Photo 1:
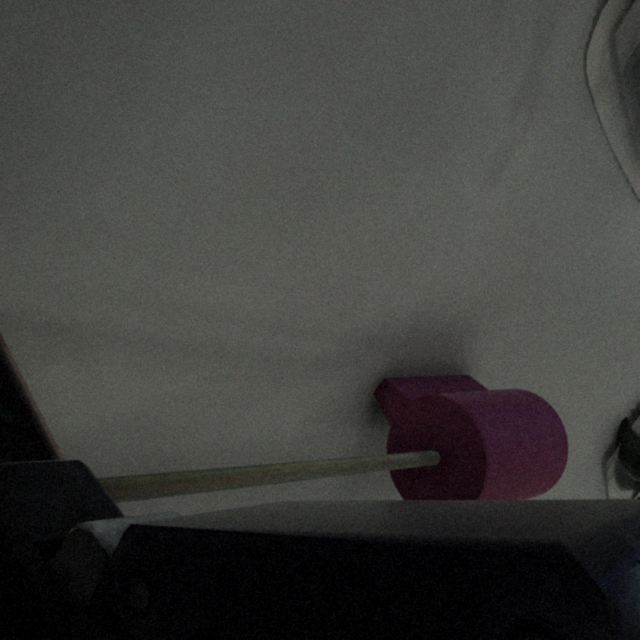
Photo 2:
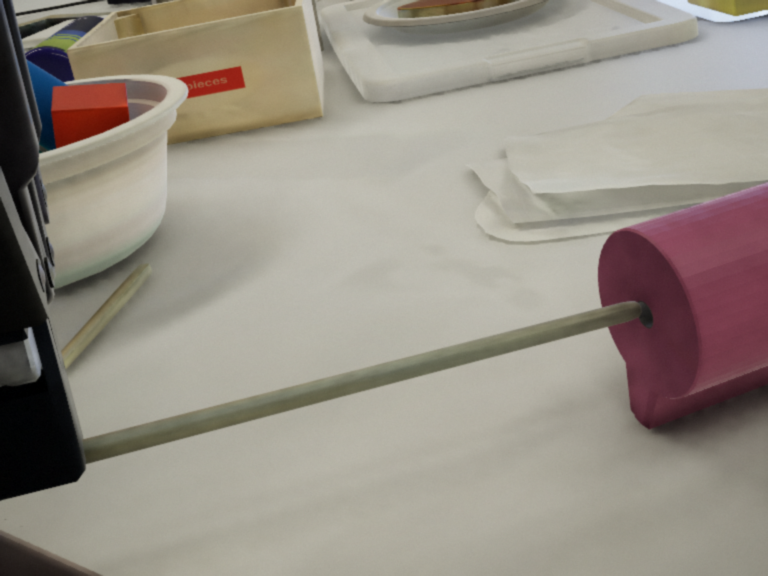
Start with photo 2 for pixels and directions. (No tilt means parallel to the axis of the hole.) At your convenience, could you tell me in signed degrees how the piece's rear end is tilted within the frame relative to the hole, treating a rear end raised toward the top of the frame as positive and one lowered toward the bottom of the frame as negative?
+4.2°
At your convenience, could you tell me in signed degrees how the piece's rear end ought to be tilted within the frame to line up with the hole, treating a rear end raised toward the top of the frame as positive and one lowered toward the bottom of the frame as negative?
-4.2°
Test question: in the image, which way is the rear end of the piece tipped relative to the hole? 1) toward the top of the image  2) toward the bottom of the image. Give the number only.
1
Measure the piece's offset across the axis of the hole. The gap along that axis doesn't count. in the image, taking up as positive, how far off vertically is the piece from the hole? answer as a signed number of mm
+1.8 mm
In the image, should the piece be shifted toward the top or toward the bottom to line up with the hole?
Toward the bottom
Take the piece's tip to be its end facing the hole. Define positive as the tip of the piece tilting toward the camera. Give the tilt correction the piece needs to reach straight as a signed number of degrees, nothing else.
-3.2
